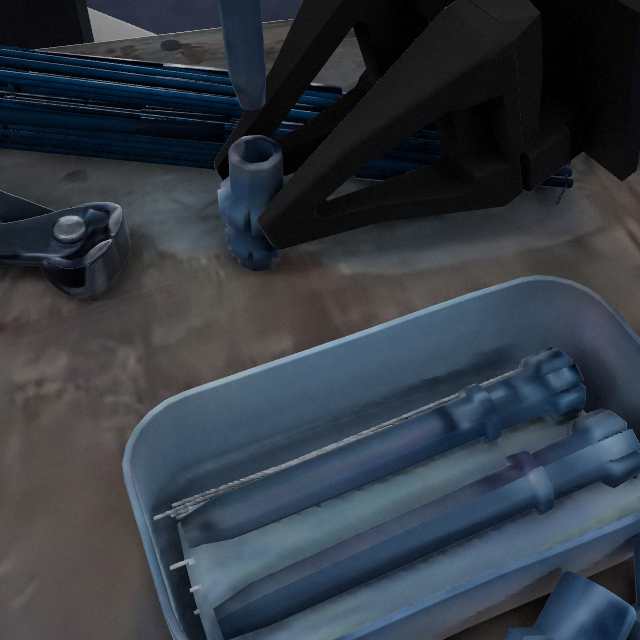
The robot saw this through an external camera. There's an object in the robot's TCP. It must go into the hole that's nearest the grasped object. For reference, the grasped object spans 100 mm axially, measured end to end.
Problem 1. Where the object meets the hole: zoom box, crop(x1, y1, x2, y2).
crop(160, 0, 400, 240)
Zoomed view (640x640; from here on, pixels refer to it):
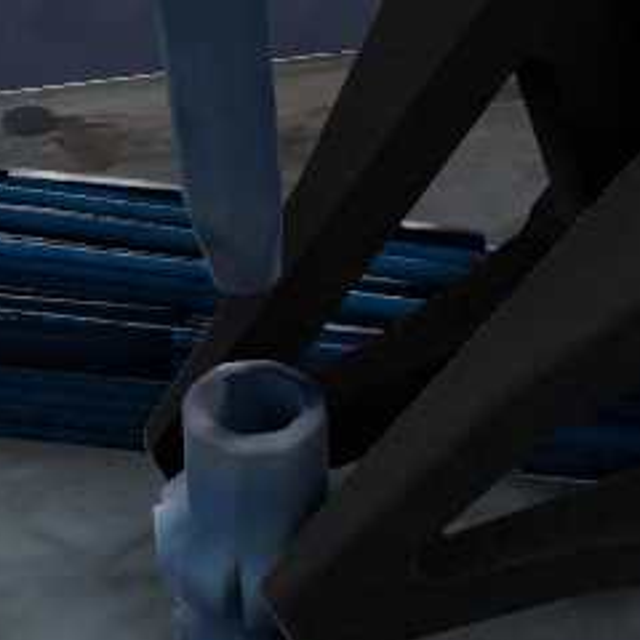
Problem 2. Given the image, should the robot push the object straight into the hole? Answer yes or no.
No. Swing the object's top 4° to the right, pivoting on its bottom. Then slide it straight in.
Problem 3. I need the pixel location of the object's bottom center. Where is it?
(246, 273)
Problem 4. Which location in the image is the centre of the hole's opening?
(254, 402)
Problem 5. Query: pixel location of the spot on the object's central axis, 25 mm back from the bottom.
(219, 31)
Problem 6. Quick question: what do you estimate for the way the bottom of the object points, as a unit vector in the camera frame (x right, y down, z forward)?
[0.02, 0.62, 0.78]
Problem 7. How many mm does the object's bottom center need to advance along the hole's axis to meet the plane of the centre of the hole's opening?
16 mm
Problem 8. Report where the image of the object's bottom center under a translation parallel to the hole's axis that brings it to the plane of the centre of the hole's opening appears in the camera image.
(250, 402)
